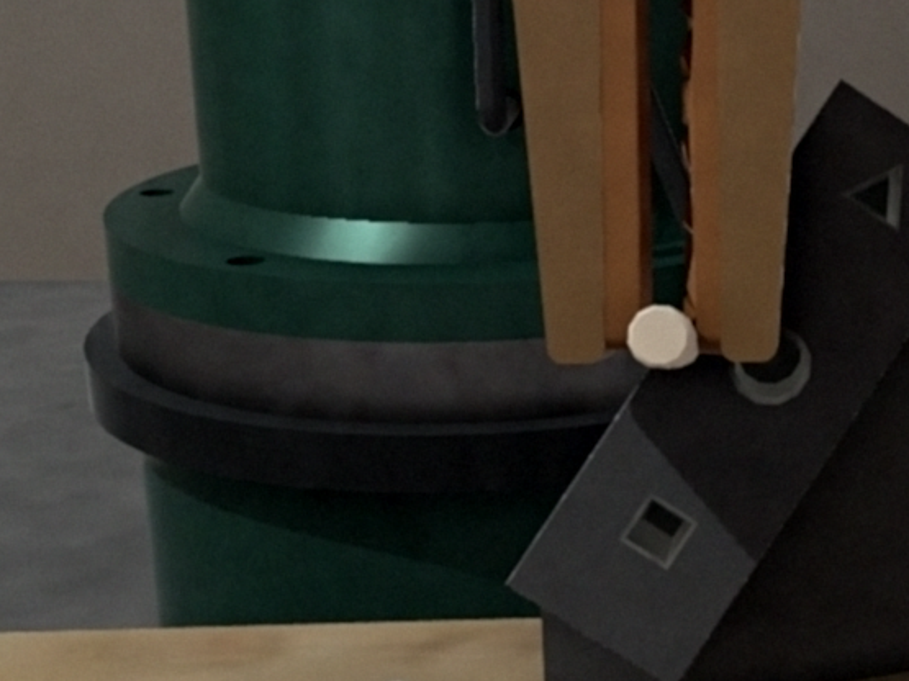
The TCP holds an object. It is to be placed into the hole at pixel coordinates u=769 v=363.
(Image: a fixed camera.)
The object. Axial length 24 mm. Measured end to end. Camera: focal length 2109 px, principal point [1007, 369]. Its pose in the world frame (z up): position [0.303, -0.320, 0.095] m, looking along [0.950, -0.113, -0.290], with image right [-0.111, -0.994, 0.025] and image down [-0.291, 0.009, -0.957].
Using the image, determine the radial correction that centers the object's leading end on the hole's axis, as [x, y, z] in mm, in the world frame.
[-0.5, -8.2, -2.2]
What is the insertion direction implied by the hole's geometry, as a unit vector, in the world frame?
[0.98, 0.00, -0.21]
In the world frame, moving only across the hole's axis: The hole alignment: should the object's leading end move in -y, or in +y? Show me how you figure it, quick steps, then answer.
Move right ≈ 8.2 mm, along [0.00, -1.00, 0.00]
Move down in the image ≈ 2.2 mm, along [-0.21, 0.00, -0.98]
y: 8.2 × -1.0 + 2.2 × 0.0 = -8.2 mm
Answer: -y
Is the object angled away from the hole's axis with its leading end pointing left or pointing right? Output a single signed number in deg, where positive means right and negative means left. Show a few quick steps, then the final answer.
Leading end at [674, 340]
20 mm back along its center line: [661, 337]
If it were straight, that would be at [663, 357]
The difference has a component of 1.7 px left
At about 13.07 px/mm, that's 1.7 / 13.07 = 0.1 mm
Its rear end leans asin(0.1 / 20) = 0° that way
Answer: 0
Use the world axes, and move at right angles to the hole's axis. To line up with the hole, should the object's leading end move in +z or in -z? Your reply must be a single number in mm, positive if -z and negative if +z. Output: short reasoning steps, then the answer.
Move right ≈ 8.2 mm, along [0.00, -1.00, 0.00]
Move down in the image ≈ 2.2 mm, along [-0.21, 0.00, -0.98]
z: 8.2 × 0.0 + 2.2 × -0.98 = -2.2 mm
Answer: 2.2
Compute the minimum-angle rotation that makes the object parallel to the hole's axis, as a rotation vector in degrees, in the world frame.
[0, -5, 0]
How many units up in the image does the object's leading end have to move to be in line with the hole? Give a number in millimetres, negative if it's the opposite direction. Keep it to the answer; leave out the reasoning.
-2.2
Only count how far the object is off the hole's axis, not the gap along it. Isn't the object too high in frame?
Yes
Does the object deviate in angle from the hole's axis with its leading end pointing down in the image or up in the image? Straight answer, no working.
Down
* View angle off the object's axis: 3°
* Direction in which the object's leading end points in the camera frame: [-0.11, 0.00, 0.99]
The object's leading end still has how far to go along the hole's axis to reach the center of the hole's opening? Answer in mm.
Hard to tell from nearly end-on: about 0 to 16 mm. A side view would help.
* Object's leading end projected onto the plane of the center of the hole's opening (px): [675, 339]
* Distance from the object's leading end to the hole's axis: 8.5 mm
